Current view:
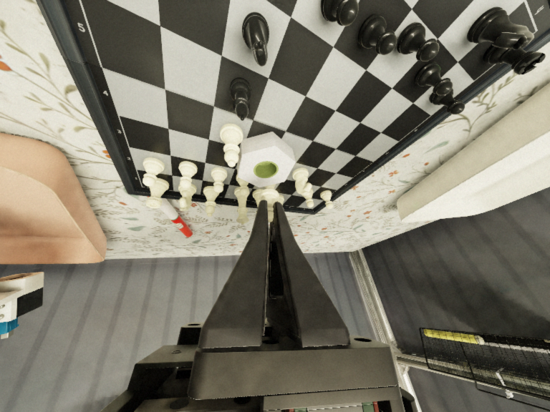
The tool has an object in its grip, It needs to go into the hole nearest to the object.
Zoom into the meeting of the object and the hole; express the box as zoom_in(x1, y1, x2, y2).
zoom_in(210, 140, 310, 240)
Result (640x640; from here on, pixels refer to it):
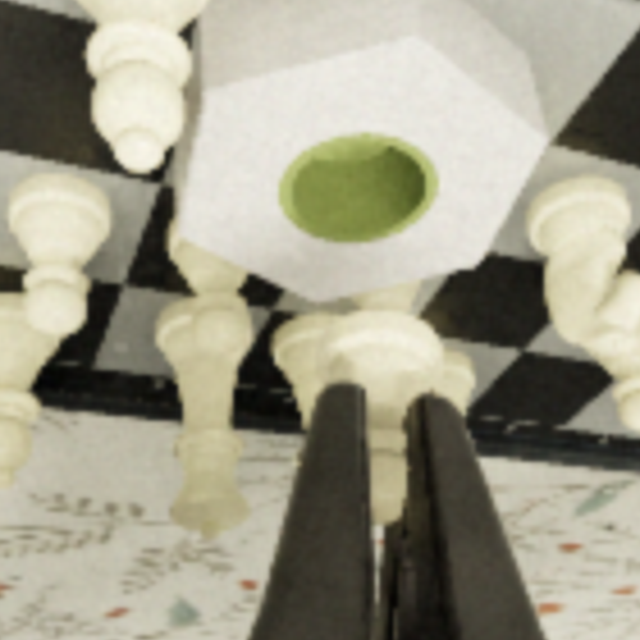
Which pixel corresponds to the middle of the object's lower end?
(379, 350)
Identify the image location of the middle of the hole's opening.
(358, 191)
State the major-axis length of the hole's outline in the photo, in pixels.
136 px
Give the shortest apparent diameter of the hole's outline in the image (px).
92 px
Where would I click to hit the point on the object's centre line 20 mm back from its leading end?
(378, 488)
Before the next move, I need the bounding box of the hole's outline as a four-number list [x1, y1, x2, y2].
[290, 142, 425, 235]
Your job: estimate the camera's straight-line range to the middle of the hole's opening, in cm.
14.9 cm
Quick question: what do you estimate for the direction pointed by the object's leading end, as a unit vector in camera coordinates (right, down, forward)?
[-0.01, -0.80, 0.60]
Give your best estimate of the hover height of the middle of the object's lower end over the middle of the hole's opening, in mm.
29 mm
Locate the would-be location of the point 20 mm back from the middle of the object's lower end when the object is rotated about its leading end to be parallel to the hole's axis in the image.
(399, 498)
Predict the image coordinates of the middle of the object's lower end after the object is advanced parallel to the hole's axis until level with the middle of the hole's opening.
(356, 170)
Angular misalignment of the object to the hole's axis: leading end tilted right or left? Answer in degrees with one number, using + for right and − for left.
6
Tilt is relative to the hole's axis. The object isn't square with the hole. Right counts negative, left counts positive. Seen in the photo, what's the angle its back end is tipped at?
6°
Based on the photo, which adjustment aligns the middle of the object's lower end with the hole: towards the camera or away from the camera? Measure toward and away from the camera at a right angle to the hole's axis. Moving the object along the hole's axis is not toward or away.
Away
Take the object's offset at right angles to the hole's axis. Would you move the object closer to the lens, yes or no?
No
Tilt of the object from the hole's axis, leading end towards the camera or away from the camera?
Away
